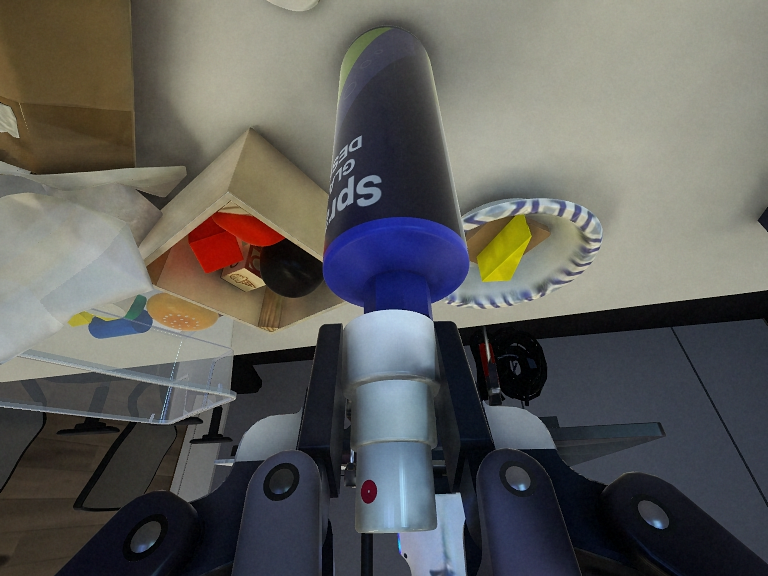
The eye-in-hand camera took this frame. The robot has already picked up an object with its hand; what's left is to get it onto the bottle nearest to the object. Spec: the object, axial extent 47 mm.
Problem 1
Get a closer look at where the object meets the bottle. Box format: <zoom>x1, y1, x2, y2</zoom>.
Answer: <zoom>200, 180, 560, 540</zoom>
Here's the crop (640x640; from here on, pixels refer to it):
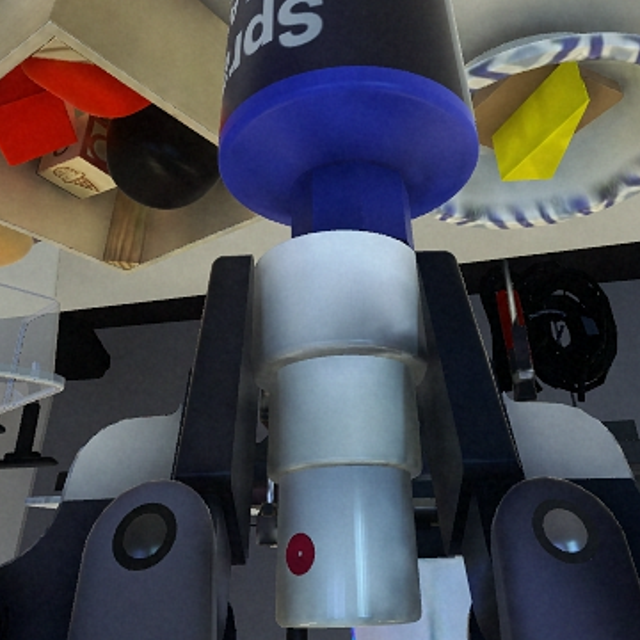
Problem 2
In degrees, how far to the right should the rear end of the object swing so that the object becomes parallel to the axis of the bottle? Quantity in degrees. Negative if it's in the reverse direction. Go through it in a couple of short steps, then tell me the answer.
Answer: Leading end at [337, 271]
30 mm back along its center line: [347, 469]
If it were straight, that would be at [344, 470]
The difference has a component of 3.2 px to the right
At about 7.29 px/mm, that's 3.2 / 7.29 = 0.4 mm
Its rear end leans asin(0.4 / 30) = 1° that way, so its leading end points to the left
So: -1
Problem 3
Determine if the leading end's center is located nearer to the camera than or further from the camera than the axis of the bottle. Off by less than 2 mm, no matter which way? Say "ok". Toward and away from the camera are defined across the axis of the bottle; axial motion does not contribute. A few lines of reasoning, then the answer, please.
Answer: Leading end at [337, 271], bottle at [354, 259]
Gap along the axis ≈ 4.9 mm
Pushed straight on, it lands at [336, 244]
Its miss has a component of 15.6 px nearer to the camera
Scale that way ≈ 2.57 px/mm
Offset = 15.6 / 2.57 = 6.1 mm
So: nearer
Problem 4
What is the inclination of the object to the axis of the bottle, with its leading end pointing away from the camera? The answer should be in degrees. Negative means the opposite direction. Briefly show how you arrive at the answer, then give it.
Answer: Leading end at [337, 271]
30 mm back along its center line: [347, 469]
If it were straight, that would be at [344, 470]
The difference has a component of 1.1 px nearer to the camera
At about 0.98 px/mm, that's 1.1 / 0.98 = 1.1 mm
Its rear end leans asin(1.1 / 30) = 2° that way, so its leading end points further from the camera
So: 2
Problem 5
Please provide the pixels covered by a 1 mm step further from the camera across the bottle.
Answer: 2.4
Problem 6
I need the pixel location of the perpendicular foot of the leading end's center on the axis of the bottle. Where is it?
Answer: [355, 285]
